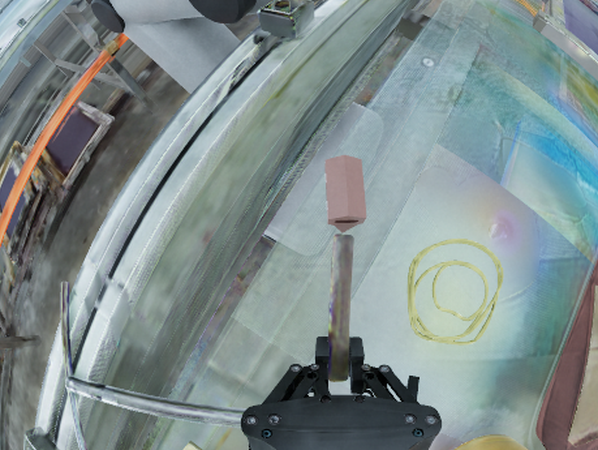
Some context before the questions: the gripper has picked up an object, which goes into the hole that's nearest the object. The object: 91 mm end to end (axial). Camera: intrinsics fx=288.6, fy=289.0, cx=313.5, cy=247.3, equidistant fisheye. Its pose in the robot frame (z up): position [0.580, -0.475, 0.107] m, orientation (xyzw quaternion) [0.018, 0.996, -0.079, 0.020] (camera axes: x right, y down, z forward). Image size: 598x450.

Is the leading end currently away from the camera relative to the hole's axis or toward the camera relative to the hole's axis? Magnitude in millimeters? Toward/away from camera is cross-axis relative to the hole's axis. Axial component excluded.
Unclear from this view: somewhere between 1.0 mm toward and 13.0 mm away. I'd look again from closer, or from another side.

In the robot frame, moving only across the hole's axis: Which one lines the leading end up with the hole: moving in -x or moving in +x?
-x

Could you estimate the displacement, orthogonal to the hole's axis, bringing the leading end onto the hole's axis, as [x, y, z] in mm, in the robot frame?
[-2.1, 0.0, 2.3]

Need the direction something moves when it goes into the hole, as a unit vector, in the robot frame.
[0.00, -1.00, 0.00]

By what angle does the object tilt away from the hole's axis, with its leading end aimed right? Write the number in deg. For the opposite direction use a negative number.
4

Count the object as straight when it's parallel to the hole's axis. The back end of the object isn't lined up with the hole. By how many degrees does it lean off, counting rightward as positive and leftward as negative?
-4°

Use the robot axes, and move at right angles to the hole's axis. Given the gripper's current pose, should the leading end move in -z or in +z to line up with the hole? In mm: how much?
Hard to tell from this view: somewhere between 3.0 mm -z and 10.0 mm +z. A closer look or another angle would help.

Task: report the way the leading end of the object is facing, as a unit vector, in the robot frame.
[-0.07, -1.00, 0.02]
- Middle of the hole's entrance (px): [346, 221]
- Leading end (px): [343, 234]
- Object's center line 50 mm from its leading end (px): [340, 317]
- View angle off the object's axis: 80°
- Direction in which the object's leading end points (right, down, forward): [0.04, -0.99, 0.13]
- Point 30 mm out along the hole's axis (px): [349, 270]
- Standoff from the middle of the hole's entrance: 7.7 mm
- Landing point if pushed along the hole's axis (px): [342, 222]
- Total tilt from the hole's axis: 4°
